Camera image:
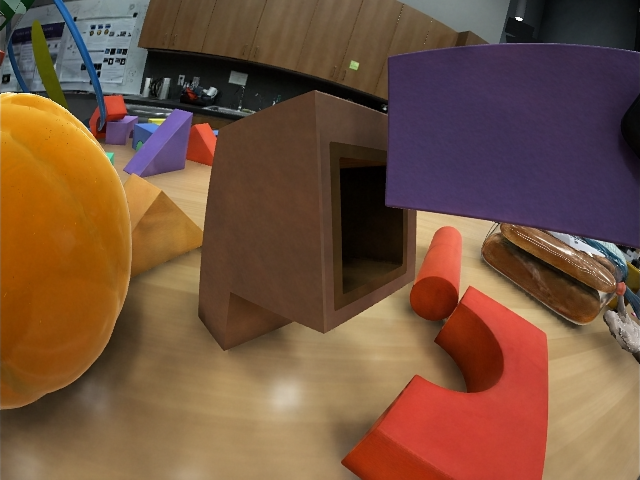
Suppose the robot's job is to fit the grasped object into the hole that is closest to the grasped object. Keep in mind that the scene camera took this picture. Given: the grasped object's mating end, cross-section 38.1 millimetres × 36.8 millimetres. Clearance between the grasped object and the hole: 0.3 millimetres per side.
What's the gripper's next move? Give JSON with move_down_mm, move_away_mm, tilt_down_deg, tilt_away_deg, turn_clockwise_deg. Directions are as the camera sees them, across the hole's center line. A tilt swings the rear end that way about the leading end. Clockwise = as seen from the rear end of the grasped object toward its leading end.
{"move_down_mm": 24.9, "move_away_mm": 0.9, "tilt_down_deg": -4, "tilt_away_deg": -1, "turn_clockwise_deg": -1}
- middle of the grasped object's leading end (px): (415, 139)
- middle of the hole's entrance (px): (377, 221)
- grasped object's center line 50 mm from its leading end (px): (593, 151)
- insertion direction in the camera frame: [-0.73, -0.10, 0.68]
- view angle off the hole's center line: 58°
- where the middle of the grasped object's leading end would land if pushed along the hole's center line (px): (373, 143)
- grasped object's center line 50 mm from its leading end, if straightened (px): (593, 136)
